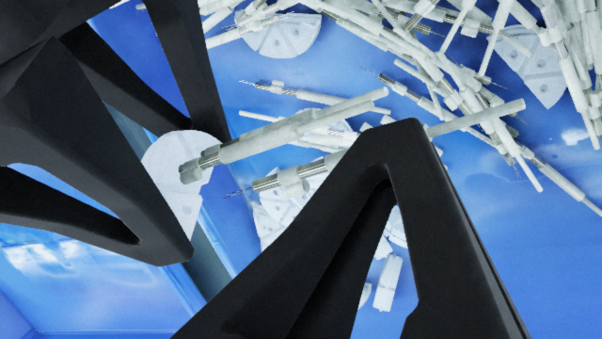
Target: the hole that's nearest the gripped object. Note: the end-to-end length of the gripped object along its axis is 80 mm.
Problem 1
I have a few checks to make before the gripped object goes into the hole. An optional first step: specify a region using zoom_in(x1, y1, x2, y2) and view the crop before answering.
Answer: zoom_in(160, 80, 330, 250)
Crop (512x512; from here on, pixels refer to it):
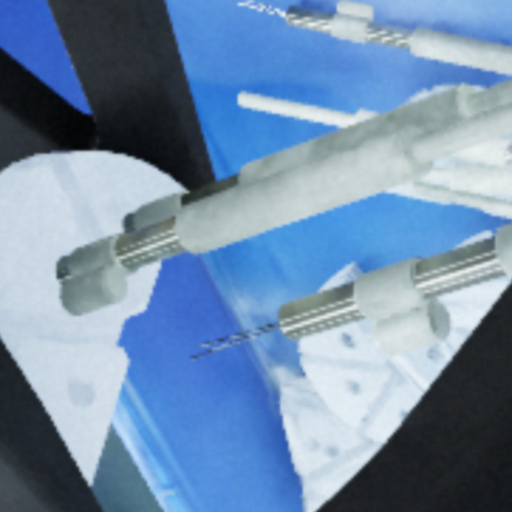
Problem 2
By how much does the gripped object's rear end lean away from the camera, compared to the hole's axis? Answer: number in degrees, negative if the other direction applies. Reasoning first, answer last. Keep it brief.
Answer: If it were straight, the gripped object would be seen about 50° from end-on
It's seen about 54° from end-on
Its rear end leans 54 - 50 = 4° further from the camera, so its leading end points nearer to the camera
So: 4
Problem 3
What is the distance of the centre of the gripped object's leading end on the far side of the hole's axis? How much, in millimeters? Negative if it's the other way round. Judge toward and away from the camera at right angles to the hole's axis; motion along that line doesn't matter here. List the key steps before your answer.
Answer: Leading end at [194, 352], hole at [79, 390]
Gap along the axis ≈ 16.3 mm
Pushed straight in, it lands at [66, 390]
Its miss has a component of 11.7 px nearer to the camera
Scale that way ≈ 7.36 px/mm
Offset = 11.7 / 7.36 = 1.6 mm
So: -1.6
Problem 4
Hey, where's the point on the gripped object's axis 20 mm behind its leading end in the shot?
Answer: [377, 295]
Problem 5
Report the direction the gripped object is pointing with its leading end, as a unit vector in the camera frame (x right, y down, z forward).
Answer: [-0.84, 0.26, 0.47]
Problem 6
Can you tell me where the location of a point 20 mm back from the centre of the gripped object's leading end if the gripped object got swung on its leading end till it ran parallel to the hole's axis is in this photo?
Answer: [370, 300]
